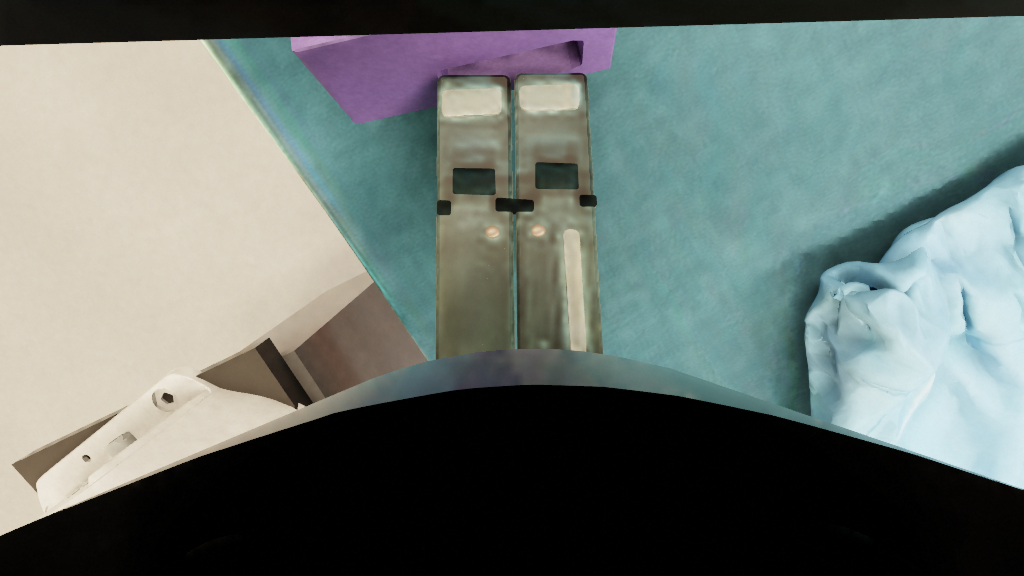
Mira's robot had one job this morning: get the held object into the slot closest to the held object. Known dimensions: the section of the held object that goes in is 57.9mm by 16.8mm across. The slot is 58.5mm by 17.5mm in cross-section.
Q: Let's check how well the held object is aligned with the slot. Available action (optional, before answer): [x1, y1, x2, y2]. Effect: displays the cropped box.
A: [210, 0, 750, 540]
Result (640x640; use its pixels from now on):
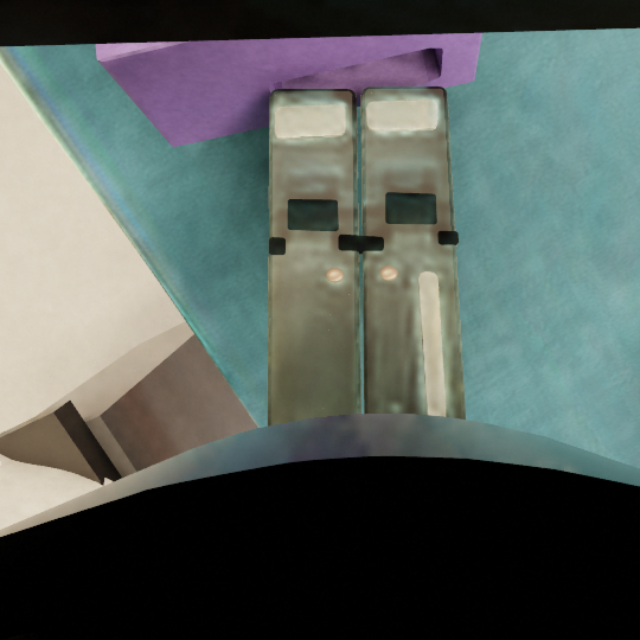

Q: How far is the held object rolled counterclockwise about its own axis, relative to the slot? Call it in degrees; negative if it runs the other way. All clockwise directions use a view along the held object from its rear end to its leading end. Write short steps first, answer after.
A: Across its leading end, its midline runs from x=274, y=100 to x=442, y=97
Matched to the slot, that would run from x=275, y=105 to x=443, y=92
So it's rolled about 5° clockwise
Answer: -5

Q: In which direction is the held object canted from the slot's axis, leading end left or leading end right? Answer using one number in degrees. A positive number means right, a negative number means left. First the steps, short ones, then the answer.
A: Leading end at x=358, y=98
50 mm back along its center line: x=360, y=241
If it were straight, that would be at x=384, y=238
The difference has a component of 24.4 px left
At about 3.15 px/mm, that's 24.4 / 3.15 = 7.7 mm
Its rear end leans asin(7.7 / 50) = 9° that way, so its leading end points right
Answer: 9

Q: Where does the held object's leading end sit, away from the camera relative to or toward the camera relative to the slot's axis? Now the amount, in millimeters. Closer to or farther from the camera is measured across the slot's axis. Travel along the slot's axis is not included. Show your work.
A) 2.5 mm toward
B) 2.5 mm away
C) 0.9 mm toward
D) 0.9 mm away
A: Leading end at x=358, y=98, slot at x=357, y=81
Gap along the axis ≈ 8.0 mm
Pushed straight in, it lands at x=354, y=77
Its miss has a component of 4.7 px toward the camera
Scale that way ≈ 1.89 px/mm
Offset = 4.7 / 1.89 = 2.5 mm
Answer: A
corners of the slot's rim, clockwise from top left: x=267, y=84, x=443, y=44, x=440, y=79, x=280, y=114
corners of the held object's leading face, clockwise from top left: x=270, y=86, x=445, y=83, x=439, y=110, x=277, y=113
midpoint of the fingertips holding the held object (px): x=368, y=511
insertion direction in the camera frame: [-0.17, -0.97, 0.18]
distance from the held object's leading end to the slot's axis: 2.6 mm
